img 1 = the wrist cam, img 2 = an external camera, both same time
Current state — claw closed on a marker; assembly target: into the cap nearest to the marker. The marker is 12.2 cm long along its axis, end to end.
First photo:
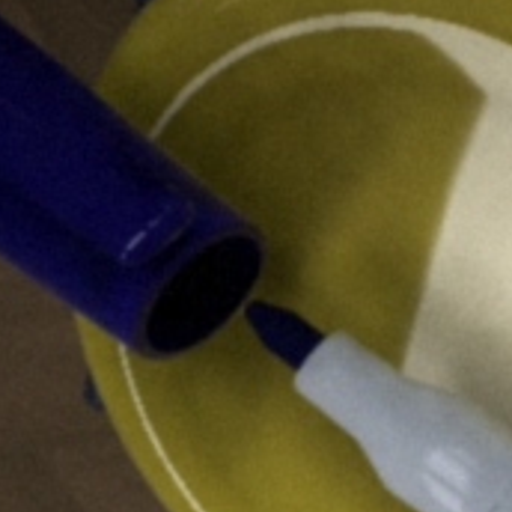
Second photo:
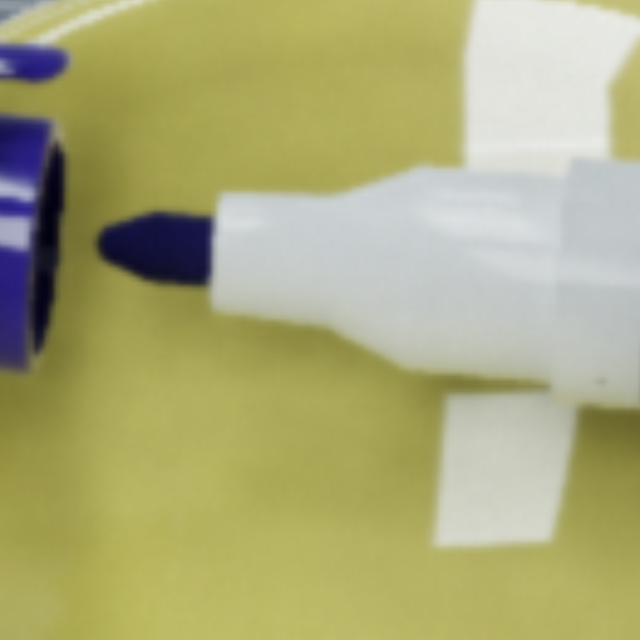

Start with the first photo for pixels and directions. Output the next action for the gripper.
It's lined up and straight, so push it straight in.
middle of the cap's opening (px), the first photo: (207, 295)
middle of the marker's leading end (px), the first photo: (246, 304)
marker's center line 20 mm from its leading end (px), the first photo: (429, 444)
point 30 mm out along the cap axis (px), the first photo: (476, 501)
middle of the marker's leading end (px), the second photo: (95, 242)
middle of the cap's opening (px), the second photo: (47, 247)
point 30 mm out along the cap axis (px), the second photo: (538, 296)
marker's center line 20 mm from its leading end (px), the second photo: (422, 268)
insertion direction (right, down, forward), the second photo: [-0.99, -0.10, 0.07]
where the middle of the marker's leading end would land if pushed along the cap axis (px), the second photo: (50, 238)
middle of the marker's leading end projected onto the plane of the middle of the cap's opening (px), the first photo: (218, 282)

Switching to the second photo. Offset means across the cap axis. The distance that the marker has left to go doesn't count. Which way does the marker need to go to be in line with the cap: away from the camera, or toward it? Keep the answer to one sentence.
It needs to go toward the camera.
